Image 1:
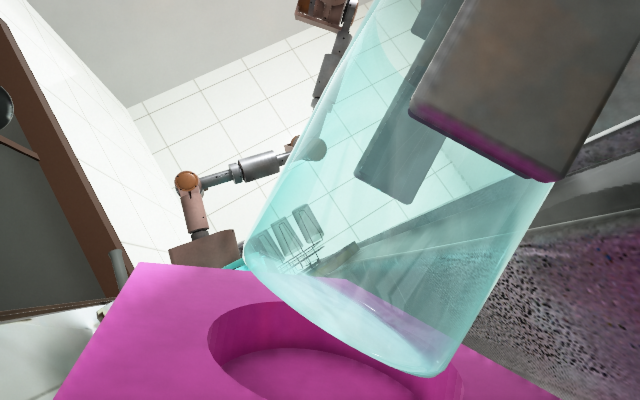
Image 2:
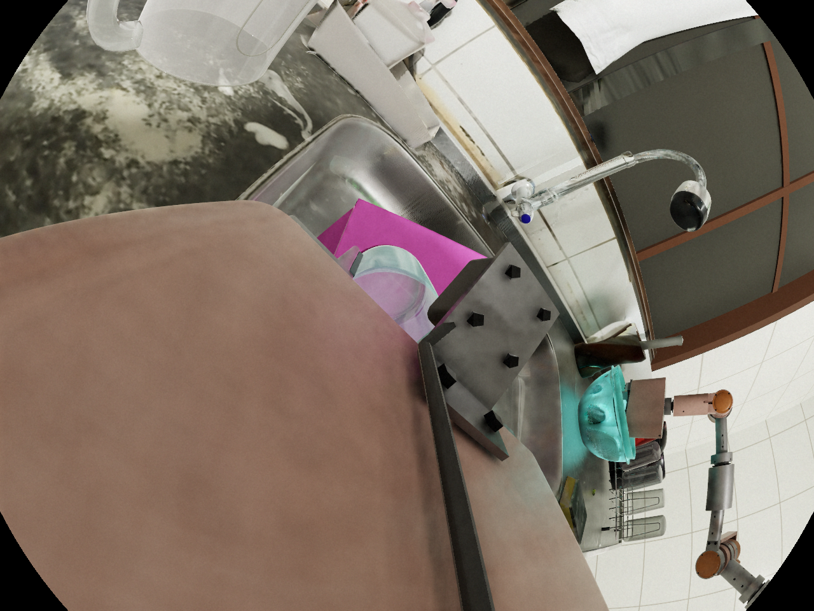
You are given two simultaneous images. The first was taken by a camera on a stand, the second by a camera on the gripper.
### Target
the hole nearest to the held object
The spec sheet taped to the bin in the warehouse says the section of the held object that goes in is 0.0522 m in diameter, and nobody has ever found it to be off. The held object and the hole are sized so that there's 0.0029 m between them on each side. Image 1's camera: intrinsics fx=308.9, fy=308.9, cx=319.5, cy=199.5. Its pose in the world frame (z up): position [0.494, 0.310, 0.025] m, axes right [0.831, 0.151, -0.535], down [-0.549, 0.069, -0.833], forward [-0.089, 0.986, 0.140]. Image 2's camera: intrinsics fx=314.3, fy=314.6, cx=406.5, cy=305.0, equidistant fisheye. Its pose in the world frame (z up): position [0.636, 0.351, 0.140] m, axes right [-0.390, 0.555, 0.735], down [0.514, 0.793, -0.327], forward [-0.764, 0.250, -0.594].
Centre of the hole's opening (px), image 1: (332, 341)
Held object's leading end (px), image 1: (334, 306)
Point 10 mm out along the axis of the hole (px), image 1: (340, 300)
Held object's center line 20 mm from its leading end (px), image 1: (375, 231)
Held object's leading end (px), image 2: (386, 282)
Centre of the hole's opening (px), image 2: (385, 286)
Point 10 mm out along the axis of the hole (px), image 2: (388, 287)
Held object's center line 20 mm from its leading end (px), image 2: (386, 292)
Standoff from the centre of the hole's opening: 9 mm
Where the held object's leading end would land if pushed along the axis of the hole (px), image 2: (383, 281)
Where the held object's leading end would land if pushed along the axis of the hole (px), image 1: (327, 345)
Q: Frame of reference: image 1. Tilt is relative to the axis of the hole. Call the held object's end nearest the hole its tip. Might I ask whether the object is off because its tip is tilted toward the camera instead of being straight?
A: Yes
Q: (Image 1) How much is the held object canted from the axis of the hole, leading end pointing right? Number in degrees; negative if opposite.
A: -19
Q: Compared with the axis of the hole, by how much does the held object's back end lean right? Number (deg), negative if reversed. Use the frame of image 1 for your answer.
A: 19
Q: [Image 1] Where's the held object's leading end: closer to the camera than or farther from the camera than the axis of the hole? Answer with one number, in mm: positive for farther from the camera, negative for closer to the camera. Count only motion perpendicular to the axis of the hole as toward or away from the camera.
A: -3
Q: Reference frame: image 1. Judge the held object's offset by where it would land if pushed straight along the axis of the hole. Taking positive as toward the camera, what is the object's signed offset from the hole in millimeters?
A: +3 mm
